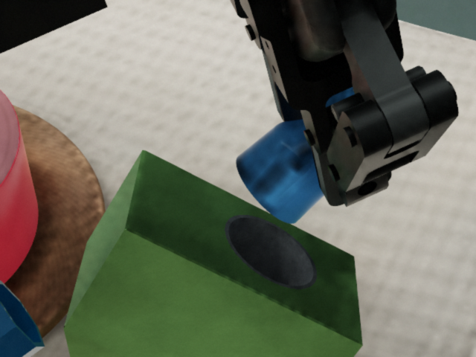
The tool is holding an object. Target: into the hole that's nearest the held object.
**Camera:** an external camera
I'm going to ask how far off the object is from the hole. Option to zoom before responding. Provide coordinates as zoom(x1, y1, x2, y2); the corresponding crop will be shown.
zoom(140, 100, 390, 350)
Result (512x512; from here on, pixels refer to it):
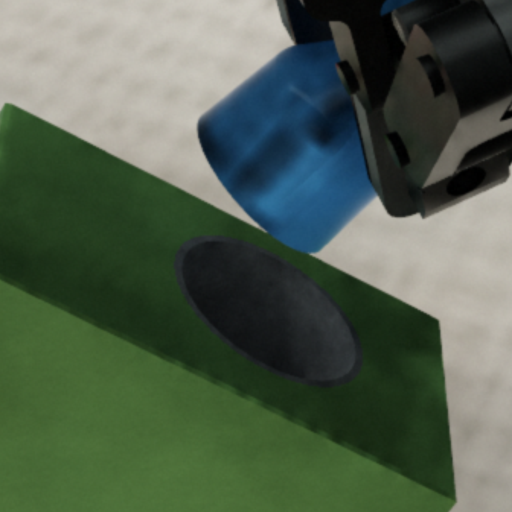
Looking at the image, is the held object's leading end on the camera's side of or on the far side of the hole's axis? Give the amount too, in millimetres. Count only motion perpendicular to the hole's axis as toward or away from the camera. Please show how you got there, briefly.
Leading end at (260, 183), hole at (269, 309)
Gap along the axis ≈ 13.1 mm
Pushed straight in, it lands at (219, 243)
Its miss has a component of 25.8 px away from the camera
Scale that way ≈ 2.91 px/mm
Offset = 25.8 / 2.91 = 8.9 mm
=> Far side, 8.9 mm
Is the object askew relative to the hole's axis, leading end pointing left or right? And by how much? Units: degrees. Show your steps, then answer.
Leading end at (260, 183)
10 mm back along its center line: (304, 144)
If it were straight, that would be at (291, 136)
The difference has a component of 14.9 px right
At about 6.3 px/mm, that's 14.9 / 6.3 = 2.4 mm
Its tail end leans asin(2.4 / 10) = 14° that way, so its leading end points left
=> Left, 14°
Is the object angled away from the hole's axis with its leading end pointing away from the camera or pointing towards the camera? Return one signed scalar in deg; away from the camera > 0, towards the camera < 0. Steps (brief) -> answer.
If it were straight, the object would be seen about 64° from end-on
It's seen about 70° from end-on
Its tail end leans 70 - 64 = 6° away from the camera, so its leading end points towards the camera
=> -6
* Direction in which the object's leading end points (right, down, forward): [-0.70, 0.62, 0.35]
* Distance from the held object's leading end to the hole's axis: 15.5 mm
